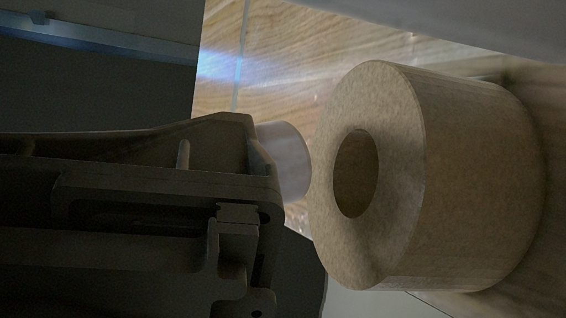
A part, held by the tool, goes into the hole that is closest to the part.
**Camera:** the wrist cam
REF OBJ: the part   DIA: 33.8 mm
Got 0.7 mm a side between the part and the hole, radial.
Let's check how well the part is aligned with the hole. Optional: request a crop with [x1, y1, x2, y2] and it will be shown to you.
[210, 70, 420, 280]
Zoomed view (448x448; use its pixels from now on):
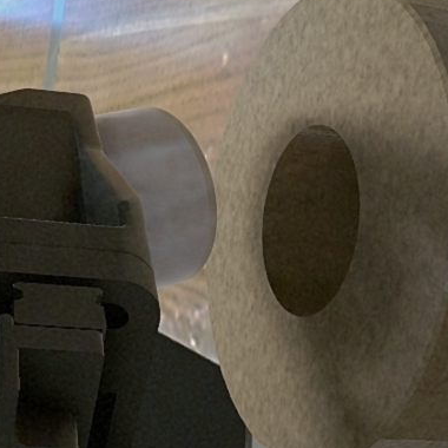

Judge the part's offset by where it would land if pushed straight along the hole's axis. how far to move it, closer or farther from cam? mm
closer, 15.8 mm
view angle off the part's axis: 56°
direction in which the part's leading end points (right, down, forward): [0.81, -0.18, 0.56]

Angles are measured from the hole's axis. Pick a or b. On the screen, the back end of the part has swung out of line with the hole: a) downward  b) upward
a

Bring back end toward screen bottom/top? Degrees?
Toward screen top, 16°
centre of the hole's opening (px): (307, 220)

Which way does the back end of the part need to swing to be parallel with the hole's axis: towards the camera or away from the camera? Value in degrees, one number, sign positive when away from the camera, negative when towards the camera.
+14
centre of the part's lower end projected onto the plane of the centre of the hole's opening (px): (268, 206)
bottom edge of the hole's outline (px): (296, 316)
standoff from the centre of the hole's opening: 22.3 mm
